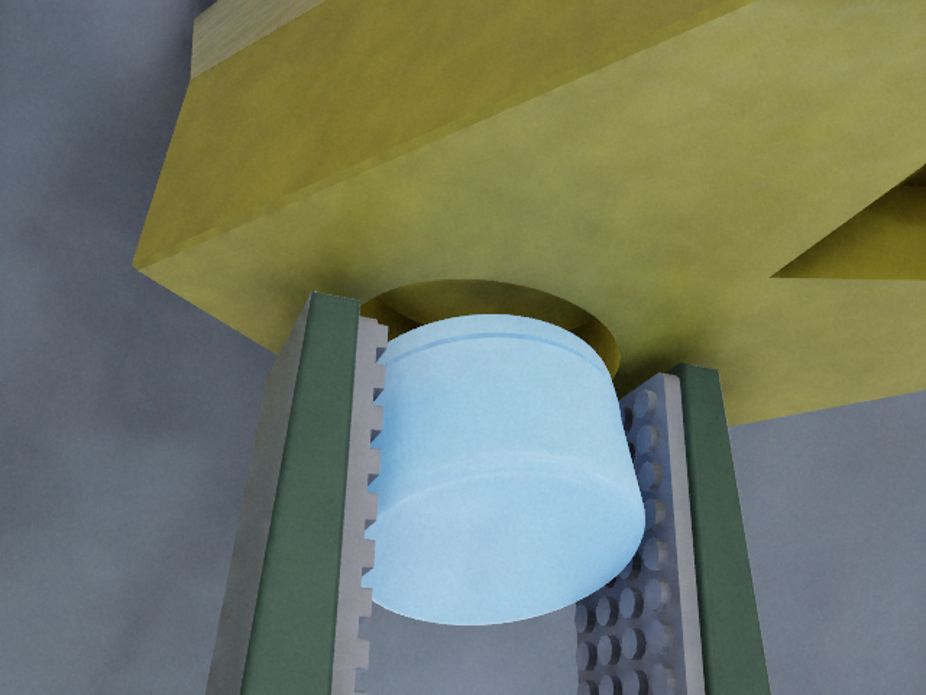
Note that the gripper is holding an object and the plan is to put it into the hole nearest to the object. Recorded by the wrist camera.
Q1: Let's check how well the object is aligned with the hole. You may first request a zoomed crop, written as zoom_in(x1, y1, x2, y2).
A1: zoom_in(130, 130, 680, 680)
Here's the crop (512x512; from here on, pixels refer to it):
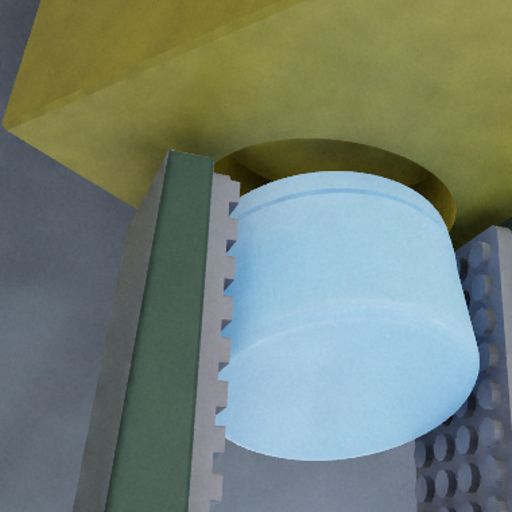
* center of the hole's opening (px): [327, 209]
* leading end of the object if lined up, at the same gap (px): [321, 261]
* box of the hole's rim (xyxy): [200, 138, 456, 264]
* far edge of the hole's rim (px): [321, 263]
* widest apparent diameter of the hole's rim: 257 px
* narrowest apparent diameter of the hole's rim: 124 px
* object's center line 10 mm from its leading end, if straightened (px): [313, 339]
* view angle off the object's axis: 50°
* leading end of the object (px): [321, 261]
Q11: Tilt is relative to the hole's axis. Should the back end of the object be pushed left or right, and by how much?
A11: Left, 11°
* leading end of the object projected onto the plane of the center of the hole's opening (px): [326, 209]
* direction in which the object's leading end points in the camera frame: [-0.10, -0.72, 0.69]
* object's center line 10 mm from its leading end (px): [331, 328]
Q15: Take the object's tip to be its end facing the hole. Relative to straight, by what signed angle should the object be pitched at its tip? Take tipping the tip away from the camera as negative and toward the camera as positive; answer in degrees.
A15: +15°
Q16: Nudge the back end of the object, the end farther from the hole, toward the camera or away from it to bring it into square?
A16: Away from it
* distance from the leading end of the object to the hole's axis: 0 mm
